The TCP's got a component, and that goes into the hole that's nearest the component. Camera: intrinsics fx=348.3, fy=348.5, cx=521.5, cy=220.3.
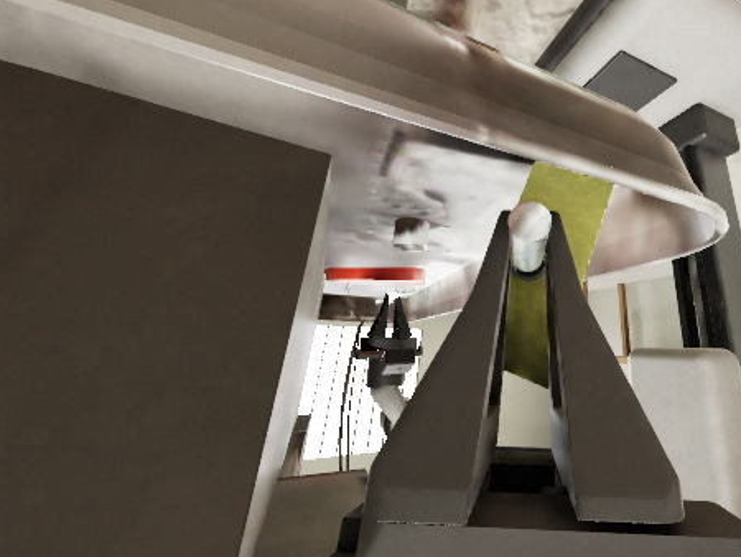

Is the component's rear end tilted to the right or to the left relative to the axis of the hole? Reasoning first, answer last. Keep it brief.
Leading end at (527, 258)
30 mm back along its center line: (529, 232)
If it were straight, that would be at (521, 236)
The difference has a component of 7.5 px to the right
At about 2.96 px/mm, that's 7.5 / 2.96 = 2.5 mm
Its rear end leans asin(2.5 / 30) = 5° that way, so its leading end points to the left
So: Right
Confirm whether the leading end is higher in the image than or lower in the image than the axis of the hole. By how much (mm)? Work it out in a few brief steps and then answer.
Leading end at (527, 258), hole at (528, 260)
Gap along the axis ≈ 3.2 mm
Pushed straight in, it lands at (528, 260)
Its miss has a component of 0.1 px toward the top of the picture
Scale that way ≈ 2.29 px/mm
Offset = 0.1 / 2.29 = 0.0 mm
So: 0.0 mm
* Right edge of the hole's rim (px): (545, 259)
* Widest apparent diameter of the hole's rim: 34 px
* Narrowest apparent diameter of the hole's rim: 33 px
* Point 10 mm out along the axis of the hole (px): (527, 254)
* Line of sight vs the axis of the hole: 14°
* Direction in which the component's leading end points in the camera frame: [0.00, 0.39, 0.92]
